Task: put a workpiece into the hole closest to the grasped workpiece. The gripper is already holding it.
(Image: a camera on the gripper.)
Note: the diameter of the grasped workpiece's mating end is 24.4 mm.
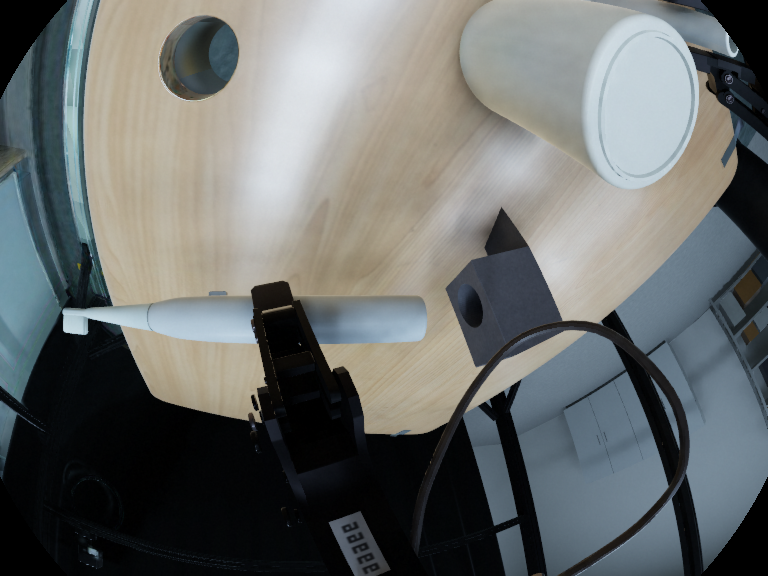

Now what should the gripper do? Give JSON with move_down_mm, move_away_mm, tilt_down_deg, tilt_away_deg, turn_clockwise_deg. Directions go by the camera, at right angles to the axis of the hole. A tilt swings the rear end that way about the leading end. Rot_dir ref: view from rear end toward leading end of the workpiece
{"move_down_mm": 1.7, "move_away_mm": 3.7, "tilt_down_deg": 14, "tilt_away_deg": 0, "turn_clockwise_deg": 0}
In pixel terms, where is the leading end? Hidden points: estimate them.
(420, 318)
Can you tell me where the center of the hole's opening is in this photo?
(469, 305)
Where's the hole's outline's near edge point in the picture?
(481, 302)
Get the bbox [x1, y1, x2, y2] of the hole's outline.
[457, 283, 482, 327]
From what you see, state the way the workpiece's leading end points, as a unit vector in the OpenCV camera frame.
[0.98, 0.00, 0.22]
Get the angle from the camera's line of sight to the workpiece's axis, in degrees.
70
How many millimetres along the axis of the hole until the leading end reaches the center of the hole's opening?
33.0 mm
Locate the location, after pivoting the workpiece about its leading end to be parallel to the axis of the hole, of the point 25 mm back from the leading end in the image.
(375, 331)
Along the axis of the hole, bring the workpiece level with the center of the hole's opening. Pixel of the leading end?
(471, 302)
